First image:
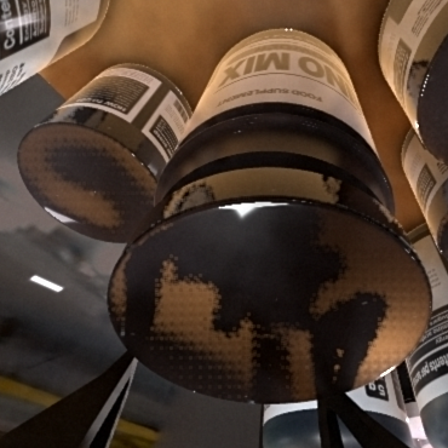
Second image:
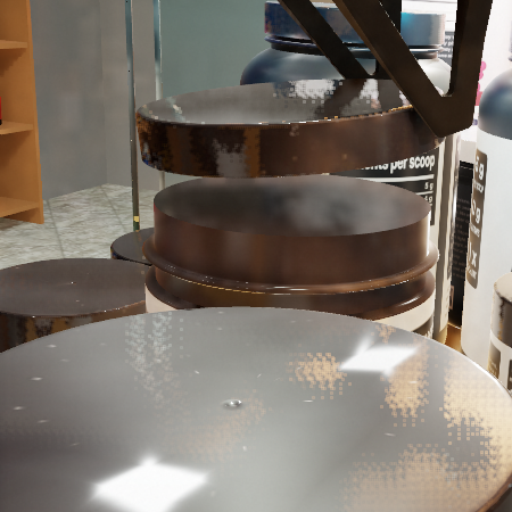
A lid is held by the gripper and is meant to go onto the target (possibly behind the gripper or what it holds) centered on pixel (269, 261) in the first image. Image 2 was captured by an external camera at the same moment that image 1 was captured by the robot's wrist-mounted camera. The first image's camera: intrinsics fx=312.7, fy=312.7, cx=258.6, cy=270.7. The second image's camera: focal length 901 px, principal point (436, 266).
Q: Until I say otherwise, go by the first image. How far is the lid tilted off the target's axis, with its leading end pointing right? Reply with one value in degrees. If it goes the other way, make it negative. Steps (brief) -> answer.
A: Leading end at (267, 300)
10 mm back along its center line: (267, 318)
If it were straight, that would be at (266, 319)
The difference has a component of 1.0 px right
At about 2.38 px/mm, that's 1.0 / 2.38 = 0.4 mm
Its back end leans asin(0.4 / 10) = 2° that way, so its leading end points left
Answer: -2
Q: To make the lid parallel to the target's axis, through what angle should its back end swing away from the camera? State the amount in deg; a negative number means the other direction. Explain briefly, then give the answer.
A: If it were straight, the lid would be seen about 54° from end-on
It's seen about 48° from end-on
Its back end leans 54 - 48 = 6° toward the camera, so its leading end points away from the camera
Answer: 6
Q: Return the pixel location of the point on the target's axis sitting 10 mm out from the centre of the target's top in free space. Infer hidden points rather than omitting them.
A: (268, 276)
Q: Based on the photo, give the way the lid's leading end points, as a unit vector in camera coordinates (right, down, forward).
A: [0.03, -0.68, 0.74]
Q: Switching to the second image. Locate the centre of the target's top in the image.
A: (295, 200)
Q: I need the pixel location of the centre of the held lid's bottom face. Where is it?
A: (297, 144)
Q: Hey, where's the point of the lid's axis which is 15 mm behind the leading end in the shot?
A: (293, 107)
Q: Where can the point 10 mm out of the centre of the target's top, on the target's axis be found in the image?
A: (296, 176)
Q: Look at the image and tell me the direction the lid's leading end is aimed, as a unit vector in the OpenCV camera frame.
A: [0.04, 0.95, 0.32]
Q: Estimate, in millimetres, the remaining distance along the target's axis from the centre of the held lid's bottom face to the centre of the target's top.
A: 23.7 mm
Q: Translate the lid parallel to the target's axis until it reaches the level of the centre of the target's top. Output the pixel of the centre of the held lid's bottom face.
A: (296, 200)
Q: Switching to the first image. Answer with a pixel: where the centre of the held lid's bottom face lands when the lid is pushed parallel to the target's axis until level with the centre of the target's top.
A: (269, 261)
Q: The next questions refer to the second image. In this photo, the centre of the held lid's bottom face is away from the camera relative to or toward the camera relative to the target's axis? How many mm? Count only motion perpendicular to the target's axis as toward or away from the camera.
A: Away, 0.2 mm
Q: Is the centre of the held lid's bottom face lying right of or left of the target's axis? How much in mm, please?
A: Right, 0.2 mm
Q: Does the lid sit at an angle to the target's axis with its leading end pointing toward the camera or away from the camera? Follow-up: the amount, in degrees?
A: Away, 1 deg
